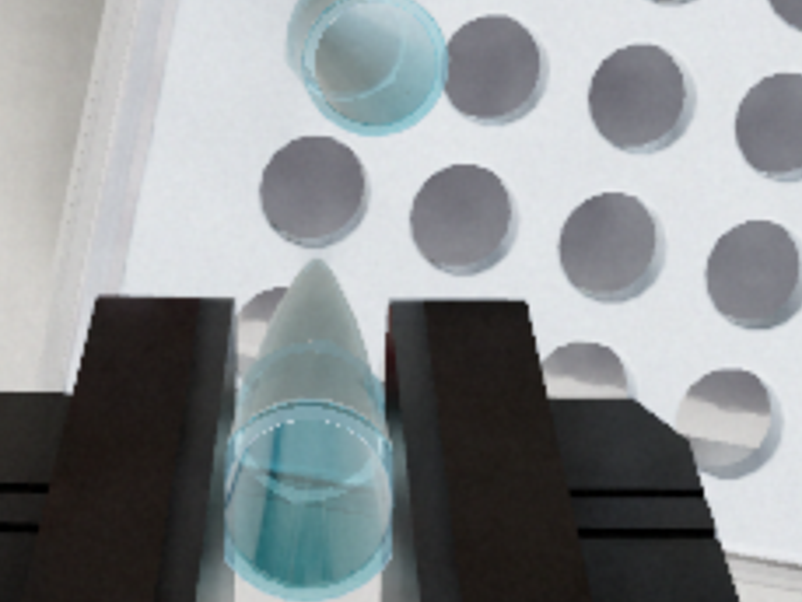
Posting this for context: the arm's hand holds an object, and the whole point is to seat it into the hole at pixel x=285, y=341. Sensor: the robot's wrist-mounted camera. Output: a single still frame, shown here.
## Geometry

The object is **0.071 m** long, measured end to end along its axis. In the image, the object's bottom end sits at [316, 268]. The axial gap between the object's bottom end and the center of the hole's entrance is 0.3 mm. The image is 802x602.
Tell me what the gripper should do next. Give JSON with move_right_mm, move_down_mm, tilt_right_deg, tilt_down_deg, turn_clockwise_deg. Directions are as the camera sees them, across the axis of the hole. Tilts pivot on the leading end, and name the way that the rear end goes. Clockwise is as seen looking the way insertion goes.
{"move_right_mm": -2.1, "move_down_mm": 5.0, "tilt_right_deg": 6, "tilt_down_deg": 0, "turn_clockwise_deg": 0}

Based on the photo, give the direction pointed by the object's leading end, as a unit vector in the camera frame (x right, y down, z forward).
[-0.02, 0.00, 1.00]

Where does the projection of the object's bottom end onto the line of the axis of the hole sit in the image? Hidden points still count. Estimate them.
[285, 342]

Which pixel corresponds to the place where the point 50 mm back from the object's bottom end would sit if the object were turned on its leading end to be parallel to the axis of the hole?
[405, 408]

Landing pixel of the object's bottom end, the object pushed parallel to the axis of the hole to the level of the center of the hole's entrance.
[316, 267]

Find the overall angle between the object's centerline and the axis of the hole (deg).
6°
